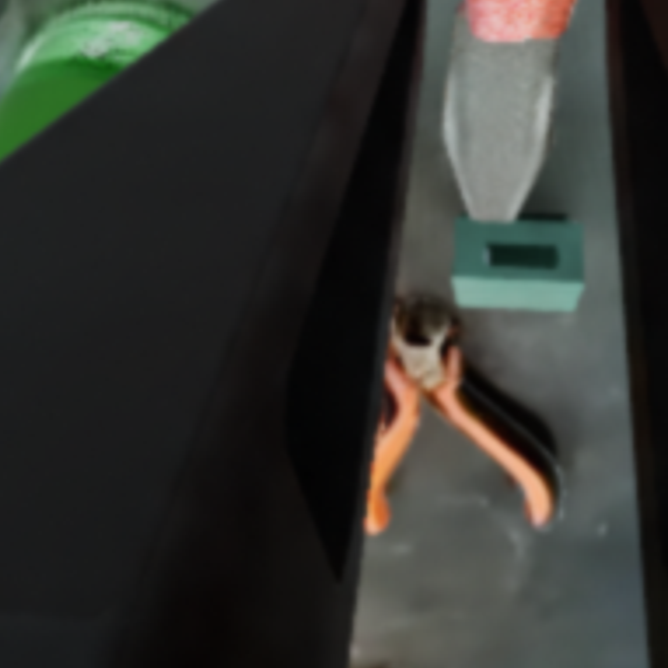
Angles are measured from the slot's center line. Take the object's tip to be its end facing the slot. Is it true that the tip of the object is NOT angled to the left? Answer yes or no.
no
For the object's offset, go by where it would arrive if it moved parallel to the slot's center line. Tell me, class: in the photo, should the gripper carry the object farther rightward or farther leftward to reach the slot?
It should carry it farther rightward.
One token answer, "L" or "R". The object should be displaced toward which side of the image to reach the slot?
R
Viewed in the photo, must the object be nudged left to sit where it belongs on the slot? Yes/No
No
